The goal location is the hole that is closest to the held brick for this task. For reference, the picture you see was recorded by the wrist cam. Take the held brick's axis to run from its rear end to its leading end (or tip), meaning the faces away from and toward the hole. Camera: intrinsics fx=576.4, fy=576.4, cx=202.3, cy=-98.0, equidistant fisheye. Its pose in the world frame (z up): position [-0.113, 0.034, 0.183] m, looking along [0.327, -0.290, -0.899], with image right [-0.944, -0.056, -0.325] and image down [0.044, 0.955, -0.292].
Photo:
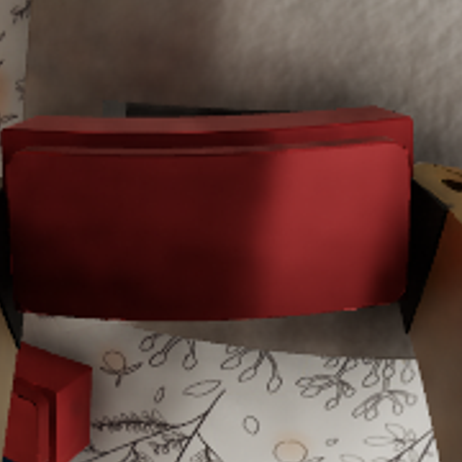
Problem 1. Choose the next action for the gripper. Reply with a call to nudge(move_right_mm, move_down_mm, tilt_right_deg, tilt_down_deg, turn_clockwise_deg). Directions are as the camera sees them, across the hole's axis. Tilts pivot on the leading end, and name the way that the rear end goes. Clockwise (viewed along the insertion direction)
nudge(0.9, 0.2, -19, -4, 4)

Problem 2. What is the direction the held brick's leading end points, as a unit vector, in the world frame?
[0.33, -0.04, -0.94]

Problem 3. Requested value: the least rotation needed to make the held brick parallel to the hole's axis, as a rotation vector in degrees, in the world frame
[3, 19, 0]

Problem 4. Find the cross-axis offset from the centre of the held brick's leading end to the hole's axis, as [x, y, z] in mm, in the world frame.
[-0.9, 0.1, 0.0]

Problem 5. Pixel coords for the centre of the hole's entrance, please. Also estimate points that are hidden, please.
[237, 186]

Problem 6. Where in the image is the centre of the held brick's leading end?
[208, 199]

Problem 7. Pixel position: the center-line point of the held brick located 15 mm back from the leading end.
[209, 223]

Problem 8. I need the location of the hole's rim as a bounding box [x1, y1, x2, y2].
[96, 99, 399, 269]

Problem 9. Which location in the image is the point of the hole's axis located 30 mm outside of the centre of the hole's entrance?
[186, 216]

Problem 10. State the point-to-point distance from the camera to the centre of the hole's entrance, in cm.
12.4 cm

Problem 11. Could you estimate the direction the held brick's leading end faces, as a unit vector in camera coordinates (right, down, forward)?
[0.00, 0.25, 0.97]

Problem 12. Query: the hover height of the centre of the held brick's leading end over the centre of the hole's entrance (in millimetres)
16.1

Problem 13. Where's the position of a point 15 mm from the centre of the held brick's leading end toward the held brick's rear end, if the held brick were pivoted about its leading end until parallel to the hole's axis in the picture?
[178, 216]

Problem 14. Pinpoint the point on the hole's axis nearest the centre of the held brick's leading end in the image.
[213, 200]

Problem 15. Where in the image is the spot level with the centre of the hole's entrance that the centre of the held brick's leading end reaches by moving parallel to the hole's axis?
[233, 185]
